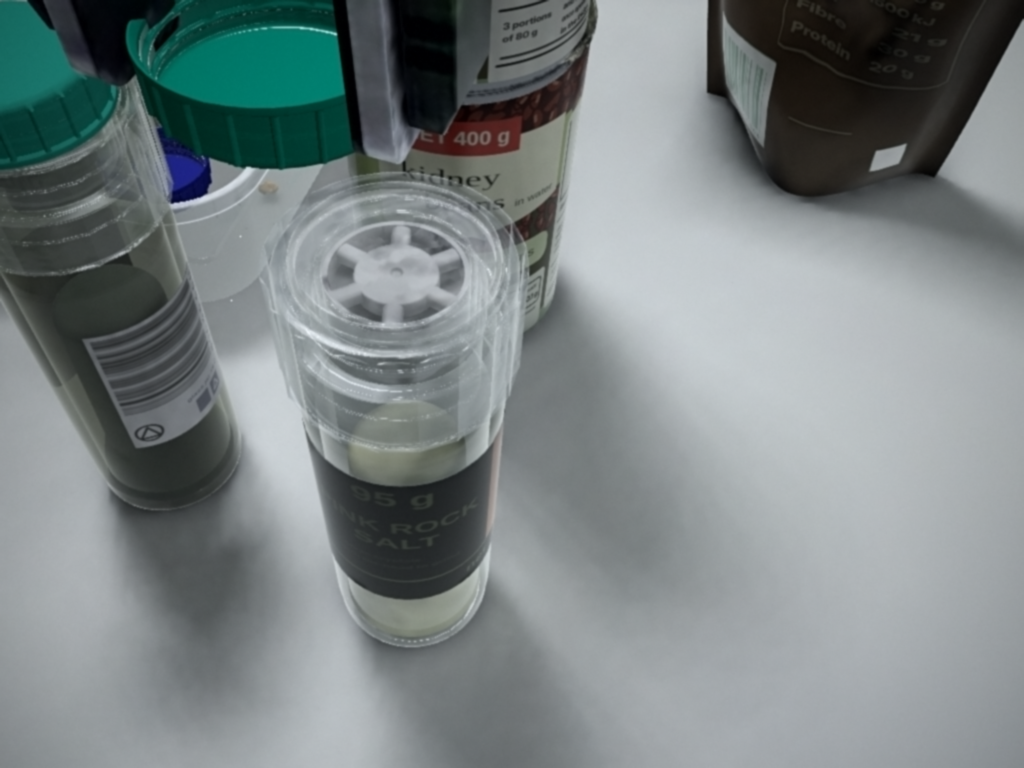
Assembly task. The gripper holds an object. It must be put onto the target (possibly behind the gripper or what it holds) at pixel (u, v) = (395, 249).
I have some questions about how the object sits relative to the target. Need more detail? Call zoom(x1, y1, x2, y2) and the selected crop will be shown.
zoom(0, 0, 610, 610)
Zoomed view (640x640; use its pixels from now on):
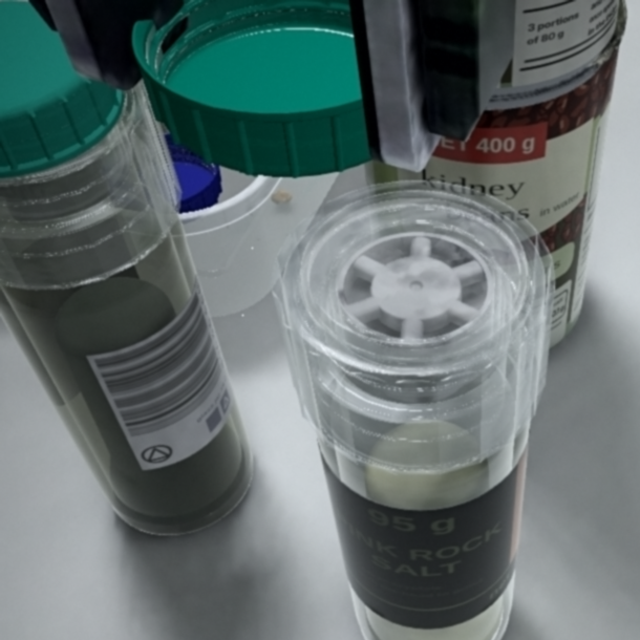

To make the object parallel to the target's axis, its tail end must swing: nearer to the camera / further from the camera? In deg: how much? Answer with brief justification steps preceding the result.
Lower end at [296, 100]
10 mm back along its center line: [287, 38]
If it were straight, that would be at [286, 38]
The difference has a component of 0.6 px further from the camera
At about 4.05 px/mm, that's 0.6 / 4.05 = 0.1 mm
Its tail end leans asin(0.1 / 10) = 1° that way, so its lower end points nearer to the camera
Answer: Nearer, 1°

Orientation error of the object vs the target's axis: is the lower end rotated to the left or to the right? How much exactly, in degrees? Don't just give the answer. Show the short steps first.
Lower end at [296, 100]
10 mm back along its center line: [287, 38]
If it were straight, that would be at [286, 38]
The difference has a component of 1.6 px to the right
At about 7.37 px/mm, that's 1.6 / 7.37 = 0.2 mm
Its tail end leans asin(0.2 / 10) = 1° that way, so its lower end points to the left
Answer: Left, 1°

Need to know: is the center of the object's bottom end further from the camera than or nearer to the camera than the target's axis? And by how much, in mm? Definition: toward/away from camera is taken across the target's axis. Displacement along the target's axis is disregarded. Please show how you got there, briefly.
Lower end at [296, 100], target at [414, 261]
Gap along the axis ≈ 25.3 mm
Pushed straight on, it lands at [317, 229]
Its miss has a component of 39.9 px further from the camera
Scale that way ≈ 4.16 px/mm
Offset = 39.9 / 4.16 = 9.6 mm
Answer: Further, 9.6 mm

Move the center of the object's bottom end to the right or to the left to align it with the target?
Right

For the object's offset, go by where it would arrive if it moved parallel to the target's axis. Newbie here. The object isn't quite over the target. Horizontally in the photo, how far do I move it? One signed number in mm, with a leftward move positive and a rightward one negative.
-15.4 mm
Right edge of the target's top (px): [526, 252]
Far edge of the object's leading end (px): [292, 27]
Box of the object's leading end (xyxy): [157, 28, 429, 186]
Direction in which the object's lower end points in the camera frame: [-0.08, 0.62, 0.78]
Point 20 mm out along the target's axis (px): [409, 164]
